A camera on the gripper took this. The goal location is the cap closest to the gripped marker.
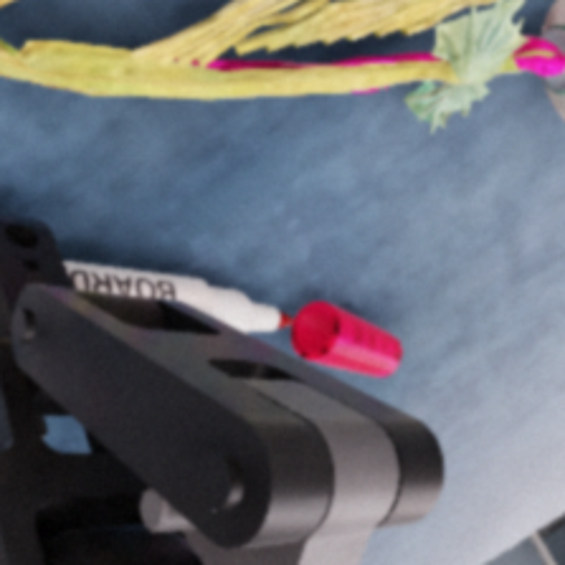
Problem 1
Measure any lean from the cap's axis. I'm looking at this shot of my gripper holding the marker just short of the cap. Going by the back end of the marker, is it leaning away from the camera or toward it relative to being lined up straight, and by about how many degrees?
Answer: Away from the camera, 7°

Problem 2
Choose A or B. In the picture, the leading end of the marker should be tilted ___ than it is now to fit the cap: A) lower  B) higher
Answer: A
